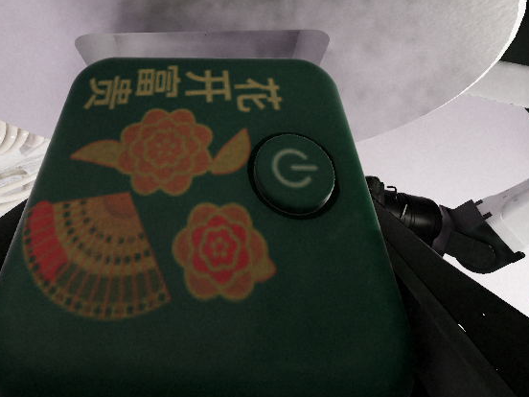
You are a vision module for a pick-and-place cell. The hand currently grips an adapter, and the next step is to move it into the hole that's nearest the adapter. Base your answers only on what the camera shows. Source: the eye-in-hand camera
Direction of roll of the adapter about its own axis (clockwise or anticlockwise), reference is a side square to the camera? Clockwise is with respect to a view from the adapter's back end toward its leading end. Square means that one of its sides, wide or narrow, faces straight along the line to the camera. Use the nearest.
anticlockwise
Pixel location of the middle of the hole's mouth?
[205, 90]
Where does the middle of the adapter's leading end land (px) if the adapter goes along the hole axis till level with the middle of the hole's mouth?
[206, 92]
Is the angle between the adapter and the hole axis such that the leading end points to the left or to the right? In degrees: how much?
1° right
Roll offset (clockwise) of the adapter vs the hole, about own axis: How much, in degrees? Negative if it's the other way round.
1
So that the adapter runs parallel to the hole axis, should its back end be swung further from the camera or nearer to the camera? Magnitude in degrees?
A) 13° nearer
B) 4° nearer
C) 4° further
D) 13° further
D
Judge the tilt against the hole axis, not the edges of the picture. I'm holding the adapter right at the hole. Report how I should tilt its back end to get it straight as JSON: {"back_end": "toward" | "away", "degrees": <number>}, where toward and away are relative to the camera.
{"back_end": "away", "degrees": 13}
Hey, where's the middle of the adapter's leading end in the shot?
[206, 121]
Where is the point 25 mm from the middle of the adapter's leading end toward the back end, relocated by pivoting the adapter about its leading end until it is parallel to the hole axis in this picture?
[205, 222]
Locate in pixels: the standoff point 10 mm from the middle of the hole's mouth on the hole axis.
[205, 124]
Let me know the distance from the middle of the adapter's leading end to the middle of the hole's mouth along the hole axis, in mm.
8.7
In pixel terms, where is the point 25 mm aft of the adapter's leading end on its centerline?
[203, 215]
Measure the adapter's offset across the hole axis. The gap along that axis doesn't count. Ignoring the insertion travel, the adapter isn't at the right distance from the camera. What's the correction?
Bring it closer to the camera.
